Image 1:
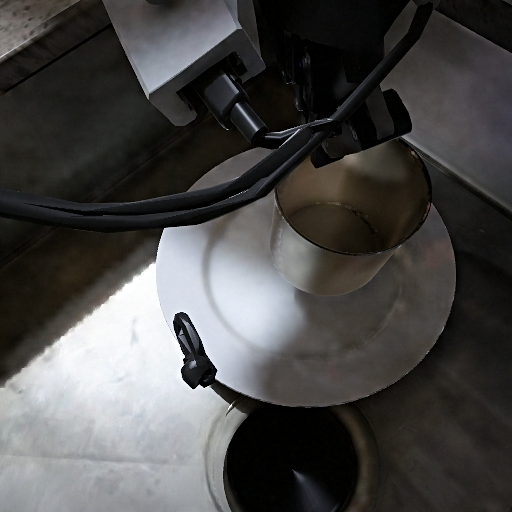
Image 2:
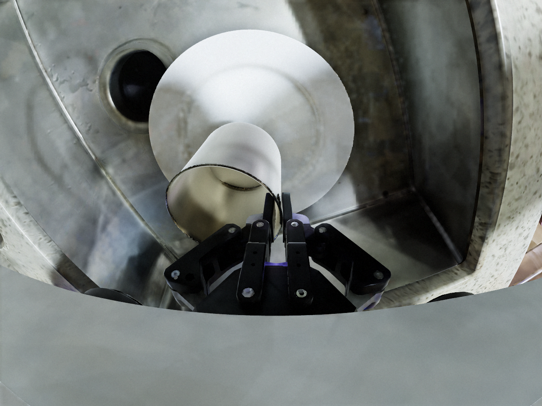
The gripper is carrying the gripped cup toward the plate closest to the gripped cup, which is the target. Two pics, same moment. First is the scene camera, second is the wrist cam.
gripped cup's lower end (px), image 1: (325,248)
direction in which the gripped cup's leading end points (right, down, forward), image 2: [0.05, -0.68, 0.73]
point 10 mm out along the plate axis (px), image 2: (245,144)
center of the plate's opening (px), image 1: (306,258)
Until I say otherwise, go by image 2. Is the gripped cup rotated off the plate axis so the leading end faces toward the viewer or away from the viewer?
toward
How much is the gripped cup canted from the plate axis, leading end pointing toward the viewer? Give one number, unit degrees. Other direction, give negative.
7
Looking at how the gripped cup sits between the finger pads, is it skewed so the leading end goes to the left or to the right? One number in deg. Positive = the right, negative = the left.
1
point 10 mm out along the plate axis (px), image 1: (306,252)
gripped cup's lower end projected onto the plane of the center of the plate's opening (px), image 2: (243,152)
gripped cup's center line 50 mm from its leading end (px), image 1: (338,210)
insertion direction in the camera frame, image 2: [0.01, -0.59, 0.81]
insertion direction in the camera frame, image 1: [0.06, 0.48, 0.88]
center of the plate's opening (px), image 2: (246,140)
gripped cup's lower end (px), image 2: (242,157)
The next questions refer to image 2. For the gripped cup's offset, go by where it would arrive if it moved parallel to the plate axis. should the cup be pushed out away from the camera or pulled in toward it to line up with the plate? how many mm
pulled in toward the camera, 13.5 mm
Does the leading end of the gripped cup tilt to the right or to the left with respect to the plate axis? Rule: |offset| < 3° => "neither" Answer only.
neither
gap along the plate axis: 1.26 cm
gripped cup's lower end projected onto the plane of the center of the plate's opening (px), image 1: (324,256)
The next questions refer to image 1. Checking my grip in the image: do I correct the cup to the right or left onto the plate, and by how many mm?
Left, 13.2 mm
